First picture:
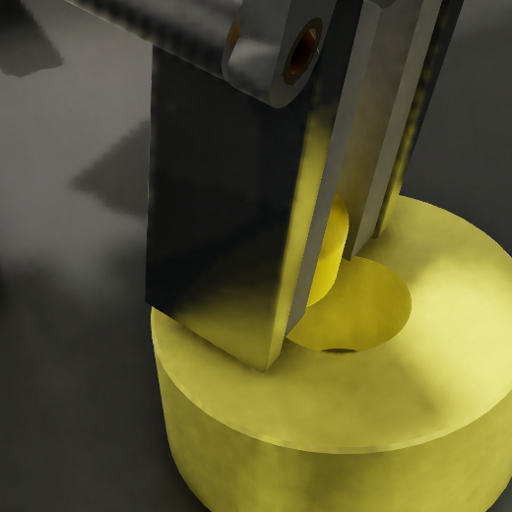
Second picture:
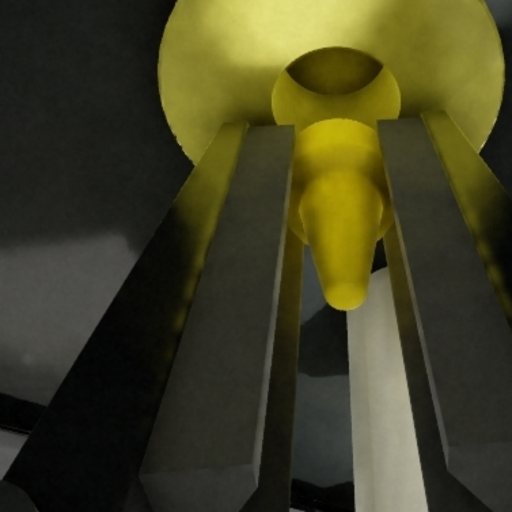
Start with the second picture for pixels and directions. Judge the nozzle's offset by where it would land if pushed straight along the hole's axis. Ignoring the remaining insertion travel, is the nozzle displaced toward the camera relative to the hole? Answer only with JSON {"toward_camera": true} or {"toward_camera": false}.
{"toward_camera": false}
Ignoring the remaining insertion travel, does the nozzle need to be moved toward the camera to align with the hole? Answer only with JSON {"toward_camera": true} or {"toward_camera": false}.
{"toward_camera": true}
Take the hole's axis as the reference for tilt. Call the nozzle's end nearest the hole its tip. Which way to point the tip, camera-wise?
Toward the camera.
